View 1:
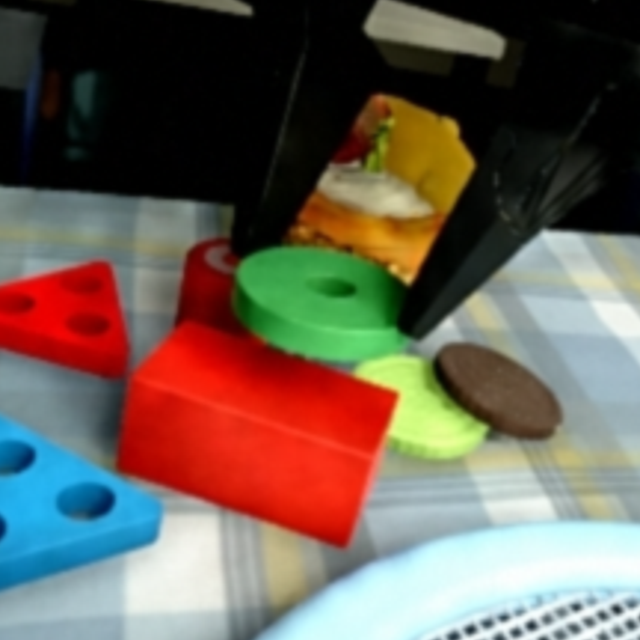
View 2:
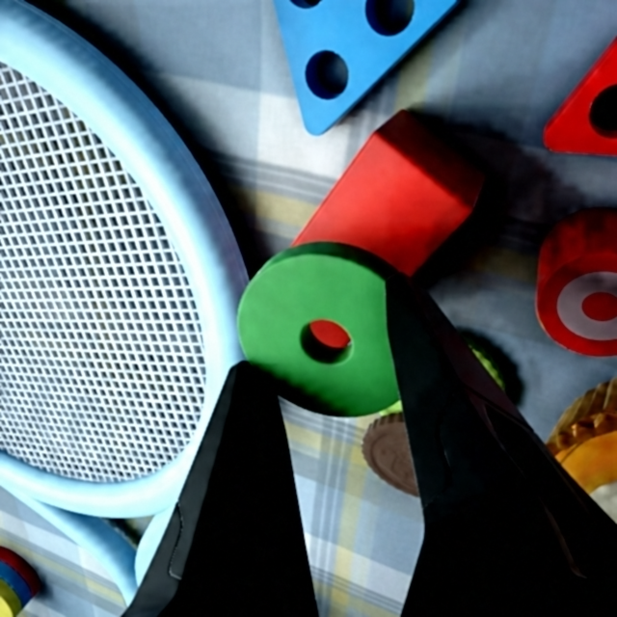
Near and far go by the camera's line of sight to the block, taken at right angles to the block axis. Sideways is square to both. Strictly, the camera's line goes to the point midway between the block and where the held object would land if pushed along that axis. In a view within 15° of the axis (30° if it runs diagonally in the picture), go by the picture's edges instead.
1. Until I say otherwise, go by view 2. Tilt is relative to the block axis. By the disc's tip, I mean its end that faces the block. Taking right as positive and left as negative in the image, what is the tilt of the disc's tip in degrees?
-4°
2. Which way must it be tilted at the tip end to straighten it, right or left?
right
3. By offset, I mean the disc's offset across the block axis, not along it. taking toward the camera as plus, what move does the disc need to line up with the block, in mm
+7 mm
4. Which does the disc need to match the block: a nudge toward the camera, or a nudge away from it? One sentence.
It needs a nudge toward the camera.
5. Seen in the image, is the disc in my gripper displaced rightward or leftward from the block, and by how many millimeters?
Rightward, 6 mm
